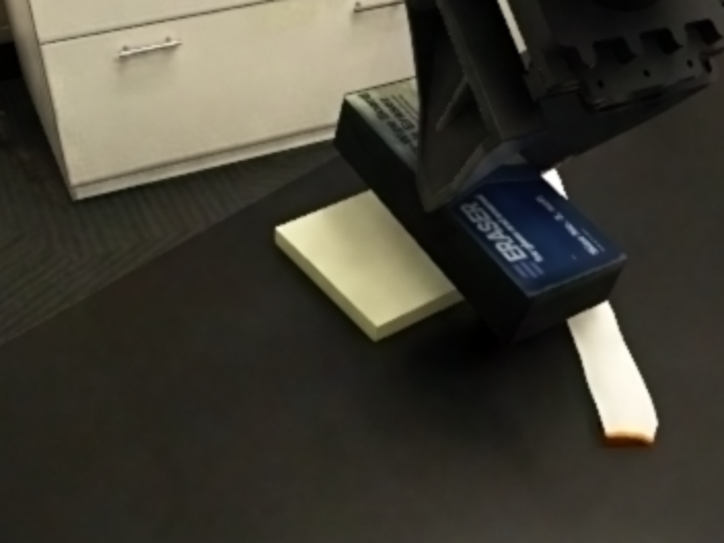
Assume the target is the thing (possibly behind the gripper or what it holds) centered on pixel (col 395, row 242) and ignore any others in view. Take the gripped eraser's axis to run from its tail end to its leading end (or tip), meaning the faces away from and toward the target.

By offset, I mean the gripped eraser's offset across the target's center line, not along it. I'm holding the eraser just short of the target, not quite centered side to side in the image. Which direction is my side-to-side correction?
Leftward.
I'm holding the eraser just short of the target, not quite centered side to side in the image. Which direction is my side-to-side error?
Rightward.
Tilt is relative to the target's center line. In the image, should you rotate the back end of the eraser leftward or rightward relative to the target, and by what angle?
Leftward, 10°
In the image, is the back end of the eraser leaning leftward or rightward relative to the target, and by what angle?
Rightward, 10°
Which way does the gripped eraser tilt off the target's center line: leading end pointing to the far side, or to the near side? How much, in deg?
Far side, 5°
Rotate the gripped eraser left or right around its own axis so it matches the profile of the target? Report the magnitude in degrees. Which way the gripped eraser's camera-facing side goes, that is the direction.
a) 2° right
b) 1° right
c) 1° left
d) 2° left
a
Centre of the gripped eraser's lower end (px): (461, 219)
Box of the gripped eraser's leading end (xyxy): [331, 118, 607, 347]
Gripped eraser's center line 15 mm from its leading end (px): (471, 193)
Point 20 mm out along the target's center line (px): (397, 204)
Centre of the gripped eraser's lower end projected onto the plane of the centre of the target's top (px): (458, 245)
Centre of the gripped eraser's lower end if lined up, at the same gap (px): (397, 216)
